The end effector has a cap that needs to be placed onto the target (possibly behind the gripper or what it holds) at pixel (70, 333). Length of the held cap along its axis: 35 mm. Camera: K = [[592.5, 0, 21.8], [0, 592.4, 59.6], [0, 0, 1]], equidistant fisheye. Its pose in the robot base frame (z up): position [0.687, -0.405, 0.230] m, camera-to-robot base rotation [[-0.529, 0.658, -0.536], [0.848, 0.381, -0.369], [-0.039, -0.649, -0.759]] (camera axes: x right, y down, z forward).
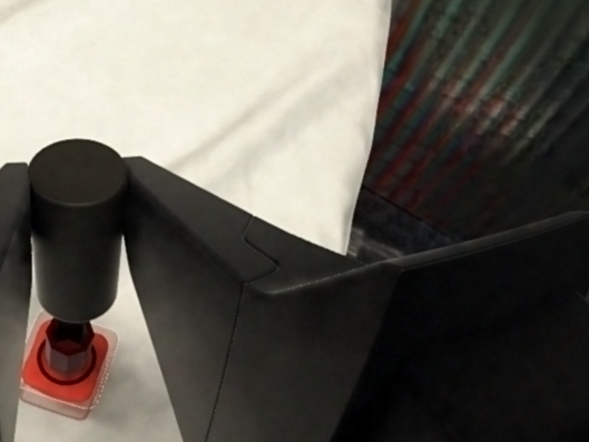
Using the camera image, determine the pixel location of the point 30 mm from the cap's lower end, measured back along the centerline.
(77, 188)
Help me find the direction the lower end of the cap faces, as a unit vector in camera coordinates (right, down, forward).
[0.06, 0.84, 0.53]
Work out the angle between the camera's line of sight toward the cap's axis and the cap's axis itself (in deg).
35°
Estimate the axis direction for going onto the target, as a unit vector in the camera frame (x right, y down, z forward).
[0.04, 0.65, 0.76]
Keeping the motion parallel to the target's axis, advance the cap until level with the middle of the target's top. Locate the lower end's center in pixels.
(70, 331)
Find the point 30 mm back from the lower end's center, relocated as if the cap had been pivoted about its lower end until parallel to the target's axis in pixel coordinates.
(84, 232)
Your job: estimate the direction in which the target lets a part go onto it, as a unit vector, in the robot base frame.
[0.00, 0.00, -1.00]
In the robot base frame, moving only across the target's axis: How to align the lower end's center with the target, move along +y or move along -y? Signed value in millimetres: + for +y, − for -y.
0
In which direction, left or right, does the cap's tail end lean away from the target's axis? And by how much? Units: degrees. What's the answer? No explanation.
left, 1°
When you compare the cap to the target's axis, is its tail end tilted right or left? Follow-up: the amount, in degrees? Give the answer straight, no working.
left, 1°
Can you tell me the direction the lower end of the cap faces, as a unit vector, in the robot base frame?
[0.24, 0.18, -0.96]
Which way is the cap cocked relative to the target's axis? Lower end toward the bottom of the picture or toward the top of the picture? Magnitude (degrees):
down, 17°
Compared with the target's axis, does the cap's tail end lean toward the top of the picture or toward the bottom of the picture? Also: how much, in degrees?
up, 17°
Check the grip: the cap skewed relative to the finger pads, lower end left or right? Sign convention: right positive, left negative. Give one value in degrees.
2
